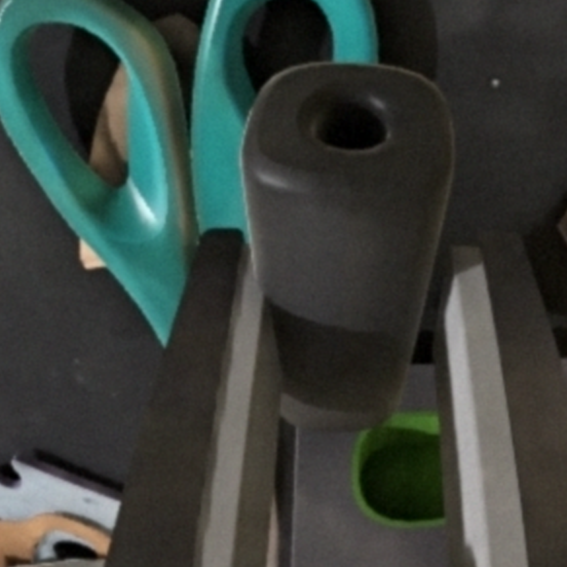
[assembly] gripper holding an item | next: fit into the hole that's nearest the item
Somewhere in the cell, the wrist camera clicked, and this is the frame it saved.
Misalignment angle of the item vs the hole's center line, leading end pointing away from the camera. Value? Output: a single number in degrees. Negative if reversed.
5

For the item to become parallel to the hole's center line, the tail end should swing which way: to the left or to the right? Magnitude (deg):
Left, 4°

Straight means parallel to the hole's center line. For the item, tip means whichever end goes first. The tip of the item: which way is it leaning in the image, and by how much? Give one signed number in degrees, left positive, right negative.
4°

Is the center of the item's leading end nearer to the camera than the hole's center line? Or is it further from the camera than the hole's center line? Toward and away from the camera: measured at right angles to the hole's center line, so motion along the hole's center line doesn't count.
Further

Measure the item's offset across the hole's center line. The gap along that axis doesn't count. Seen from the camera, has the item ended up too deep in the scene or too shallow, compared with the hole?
Too deep
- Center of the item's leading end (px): [337, 378]
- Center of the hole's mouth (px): [421, 467]
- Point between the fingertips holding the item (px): [360, 297]
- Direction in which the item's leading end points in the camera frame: [-0.02, 0.57, 0.82]
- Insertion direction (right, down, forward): [0.05, 0.65, 0.76]
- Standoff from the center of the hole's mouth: 16.9 mm
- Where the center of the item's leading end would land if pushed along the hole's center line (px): [341, 429]
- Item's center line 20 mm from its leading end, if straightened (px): [332, 291]
